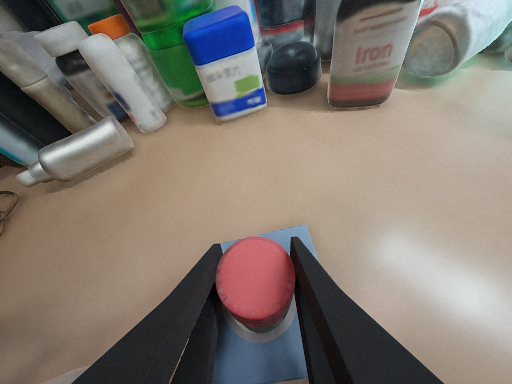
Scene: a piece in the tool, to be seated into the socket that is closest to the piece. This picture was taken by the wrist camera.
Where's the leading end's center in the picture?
(257, 284)
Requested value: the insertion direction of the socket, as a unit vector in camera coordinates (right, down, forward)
[0.23, 0.59, 0.78]
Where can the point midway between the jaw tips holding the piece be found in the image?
(255, 249)
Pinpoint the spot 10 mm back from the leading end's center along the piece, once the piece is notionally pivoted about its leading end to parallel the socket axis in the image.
(252, 279)
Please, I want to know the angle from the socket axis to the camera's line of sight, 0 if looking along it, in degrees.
15.5 deg
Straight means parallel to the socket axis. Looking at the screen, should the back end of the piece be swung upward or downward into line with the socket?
downward
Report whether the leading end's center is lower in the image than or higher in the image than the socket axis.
Higher
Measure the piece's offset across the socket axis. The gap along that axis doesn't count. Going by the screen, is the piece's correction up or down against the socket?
The correction is down on the screen.
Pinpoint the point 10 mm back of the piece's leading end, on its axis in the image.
(256, 277)
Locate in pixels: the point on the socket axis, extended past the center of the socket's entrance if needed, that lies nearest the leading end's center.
(250, 287)
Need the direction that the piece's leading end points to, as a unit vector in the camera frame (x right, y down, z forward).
[0.08, 0.66, 0.75]
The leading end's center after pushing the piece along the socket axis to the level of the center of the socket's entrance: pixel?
(264, 291)
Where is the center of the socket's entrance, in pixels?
(258, 293)
